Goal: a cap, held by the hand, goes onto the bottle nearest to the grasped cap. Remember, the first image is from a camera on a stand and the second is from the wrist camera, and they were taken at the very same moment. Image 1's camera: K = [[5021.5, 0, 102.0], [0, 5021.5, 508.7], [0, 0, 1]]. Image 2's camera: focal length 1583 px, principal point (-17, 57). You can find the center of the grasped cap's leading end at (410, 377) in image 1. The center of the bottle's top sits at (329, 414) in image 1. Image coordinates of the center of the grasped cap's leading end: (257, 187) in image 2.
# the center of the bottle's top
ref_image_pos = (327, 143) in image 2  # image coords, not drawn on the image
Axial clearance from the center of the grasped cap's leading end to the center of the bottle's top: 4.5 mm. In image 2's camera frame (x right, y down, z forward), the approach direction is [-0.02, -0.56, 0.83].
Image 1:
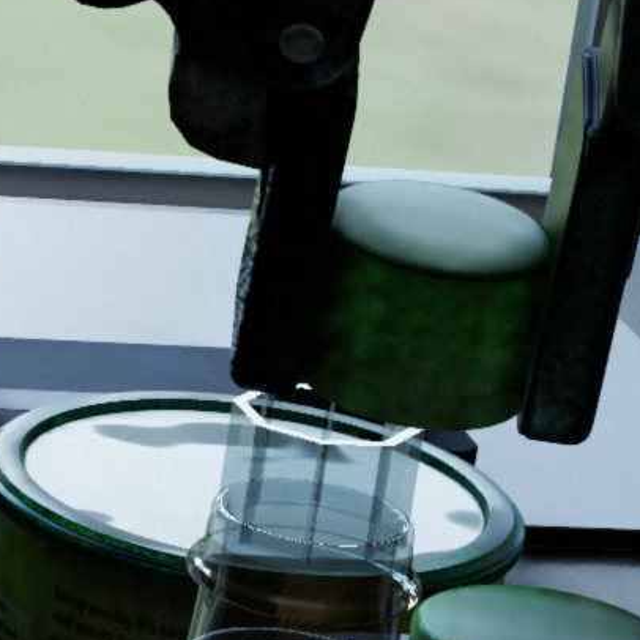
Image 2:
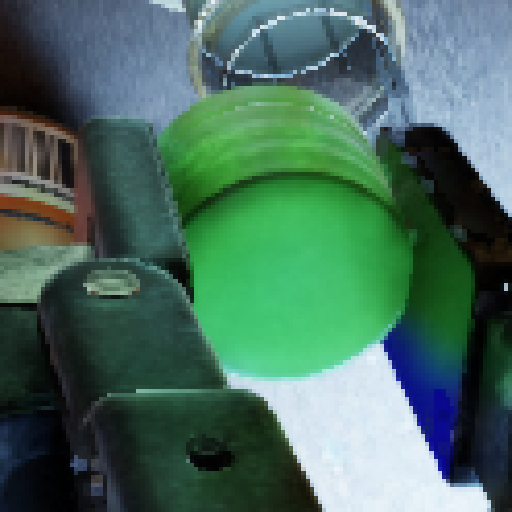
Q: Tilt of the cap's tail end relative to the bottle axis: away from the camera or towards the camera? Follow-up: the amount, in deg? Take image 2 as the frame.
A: Towards, 7 degrees

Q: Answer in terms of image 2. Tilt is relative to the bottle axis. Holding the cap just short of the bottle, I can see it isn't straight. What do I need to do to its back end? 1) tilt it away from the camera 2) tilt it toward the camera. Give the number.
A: 1

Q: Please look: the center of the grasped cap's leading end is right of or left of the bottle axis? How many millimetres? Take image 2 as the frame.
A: Left, 8.6 mm

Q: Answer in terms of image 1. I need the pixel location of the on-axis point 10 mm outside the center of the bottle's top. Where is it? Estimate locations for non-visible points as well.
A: (342, 325)

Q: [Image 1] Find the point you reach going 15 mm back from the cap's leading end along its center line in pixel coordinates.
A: (434, 250)

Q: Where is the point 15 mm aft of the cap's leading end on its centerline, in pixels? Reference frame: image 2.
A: (280, 267)

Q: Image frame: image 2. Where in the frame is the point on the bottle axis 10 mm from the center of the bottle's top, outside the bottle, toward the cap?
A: (347, 201)

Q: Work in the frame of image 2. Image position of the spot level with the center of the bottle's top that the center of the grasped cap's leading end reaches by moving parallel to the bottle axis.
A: (250, 162)

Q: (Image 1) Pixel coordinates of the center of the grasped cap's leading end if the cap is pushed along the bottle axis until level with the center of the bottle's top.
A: (404, 416)
